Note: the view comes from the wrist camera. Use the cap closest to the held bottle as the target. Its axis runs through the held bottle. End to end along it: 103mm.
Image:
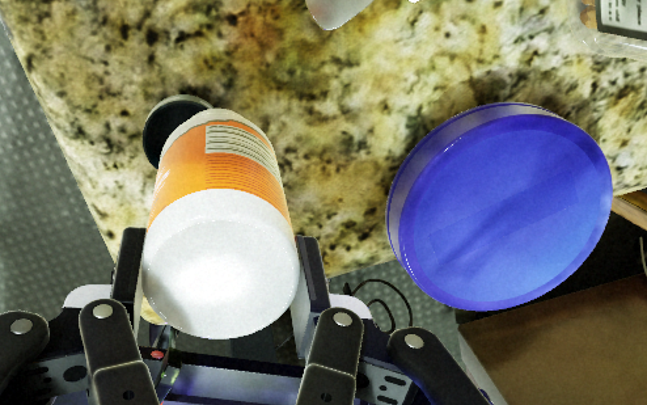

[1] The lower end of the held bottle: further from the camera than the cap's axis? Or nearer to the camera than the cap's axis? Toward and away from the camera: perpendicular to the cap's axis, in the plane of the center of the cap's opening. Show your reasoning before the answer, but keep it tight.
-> Leading end at (218, 146), cap at (184, 141)
Gap along the axis ≈ 8.4 mm
Pushed straight in, it lands at (217, 140)
Its miss has a component of 2.3 px nearer to the camera
Scale that way ≈ 2.02 px/mm
Offset = 2.3 / 2.02 = 1.1 mm
So: Nearer
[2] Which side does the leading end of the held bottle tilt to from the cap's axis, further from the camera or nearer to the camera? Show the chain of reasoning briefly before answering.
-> Leading end at (218, 146)
50 mm back along its center line: (219, 198)
If it were straight, that would be at (220, 185)
The difference has a component of 13.2 px further from the camera
At about 2.39 px/mm, that's 13.2 / 2.39 = 5.5 mm
Its rear end leans asin(5.5 / 50) = 6° that way, so its leading end points nearer to the camera
So: Nearer
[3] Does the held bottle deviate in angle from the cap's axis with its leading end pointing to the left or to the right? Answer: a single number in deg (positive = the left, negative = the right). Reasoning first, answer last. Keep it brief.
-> Leading end at (218, 146)
50 mm back along its center line: (219, 198)
If it were straight, that would be at (220, 185)
The difference has a component of 0.8 px to the left
At about 2.58 px/mm, that's 0.8 / 2.58 = 0.3 mm
Its rear end leans asin(0.3 / 50) = 0° that way
So: 0
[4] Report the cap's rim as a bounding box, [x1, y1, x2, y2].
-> [144, 103, 222, 178]
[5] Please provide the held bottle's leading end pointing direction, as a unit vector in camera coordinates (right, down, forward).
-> [-0.06, -0.54, 0.84]
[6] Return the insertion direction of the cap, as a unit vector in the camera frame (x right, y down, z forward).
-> [-0.07, -0.44, 0.90]
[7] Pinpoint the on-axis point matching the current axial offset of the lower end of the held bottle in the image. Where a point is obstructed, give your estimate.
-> (183, 147)
